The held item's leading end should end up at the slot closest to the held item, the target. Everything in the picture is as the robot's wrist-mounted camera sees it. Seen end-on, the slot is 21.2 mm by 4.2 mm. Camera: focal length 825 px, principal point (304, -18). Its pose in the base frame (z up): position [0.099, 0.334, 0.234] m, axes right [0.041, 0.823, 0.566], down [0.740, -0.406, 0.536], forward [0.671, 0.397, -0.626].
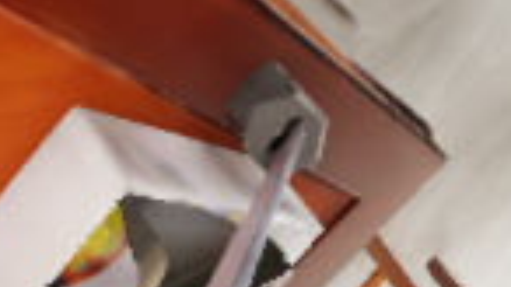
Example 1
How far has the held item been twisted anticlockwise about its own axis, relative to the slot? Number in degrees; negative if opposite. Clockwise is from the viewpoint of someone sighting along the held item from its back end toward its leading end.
5
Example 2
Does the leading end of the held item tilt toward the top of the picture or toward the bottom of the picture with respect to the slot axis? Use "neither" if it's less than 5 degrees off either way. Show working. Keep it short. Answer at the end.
Leading end at (288, 151)
50 mm back along its center line: (278, 172)
If it were straight, that would be at (269, 164)
The difference has a component of 7.8 px toward the bottom of the picture
At about 2.96 px/mm, that's 7.8 / 2.96 = 2.6 mm
Its back end leans asin(2.6 / 50) = 3° that way, so its leading end points toward the top of the picture
Answer: neither
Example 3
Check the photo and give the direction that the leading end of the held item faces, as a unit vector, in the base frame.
[0.71, 0.41, -0.57]
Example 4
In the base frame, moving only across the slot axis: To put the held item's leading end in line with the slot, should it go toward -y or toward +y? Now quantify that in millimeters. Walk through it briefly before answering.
Move to the right ≈ -2.7 mm, along [-0.04, 0.78, 0.62]
Move toward the bottom of the picture ≈ -5.9 mm, along [0.66, -0.45, 0.60]
y: -2.7 × 0.78 + -5.9 × -0.45 = 0.5 mm
Answer: +y, 0.5 mm
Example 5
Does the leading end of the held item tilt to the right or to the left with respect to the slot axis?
left
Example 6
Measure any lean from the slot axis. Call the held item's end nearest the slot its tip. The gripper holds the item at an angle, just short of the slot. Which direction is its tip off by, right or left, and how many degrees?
Left, 3 degrees
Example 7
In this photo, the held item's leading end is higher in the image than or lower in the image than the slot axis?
lower
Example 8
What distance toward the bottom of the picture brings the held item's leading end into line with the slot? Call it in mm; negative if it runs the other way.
-5.9
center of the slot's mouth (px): (282, 136)
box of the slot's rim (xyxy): [260, 113, 303, 158]
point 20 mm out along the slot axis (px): (275, 140)
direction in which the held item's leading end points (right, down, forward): [0.05, 0.06, 1.00]
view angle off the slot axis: 9 degrees
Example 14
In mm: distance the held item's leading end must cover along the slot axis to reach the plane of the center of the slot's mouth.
Hard to tell from nearly end-on: roughly 0 to 8 mm. A side view would settle it.
